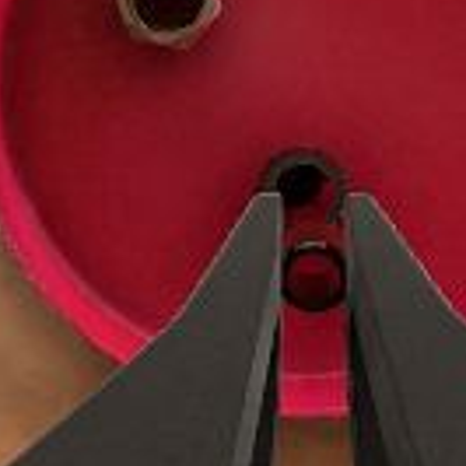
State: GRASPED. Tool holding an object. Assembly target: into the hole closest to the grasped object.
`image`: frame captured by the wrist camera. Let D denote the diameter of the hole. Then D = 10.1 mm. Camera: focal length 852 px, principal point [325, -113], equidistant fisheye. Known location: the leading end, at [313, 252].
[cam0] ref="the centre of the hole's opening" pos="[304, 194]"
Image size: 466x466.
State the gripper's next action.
Swing the object's rear end 6 deg right, pivoting on its leading end. Move the object 6.1 mm up in the image. Then slide it straight in.
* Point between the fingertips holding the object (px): [313, 228]
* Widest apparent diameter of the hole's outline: 62 px
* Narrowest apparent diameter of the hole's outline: 60 px
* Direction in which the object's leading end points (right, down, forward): [-0.02, 0.20, 0.98]
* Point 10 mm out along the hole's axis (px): [310, 203]

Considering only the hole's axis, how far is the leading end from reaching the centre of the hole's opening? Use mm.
Hard to tell when looking along the axis: probably 15 to 31 mm. A look from the side would settle it.
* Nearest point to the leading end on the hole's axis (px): [316, 211]
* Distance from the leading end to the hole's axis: 6.1 mm
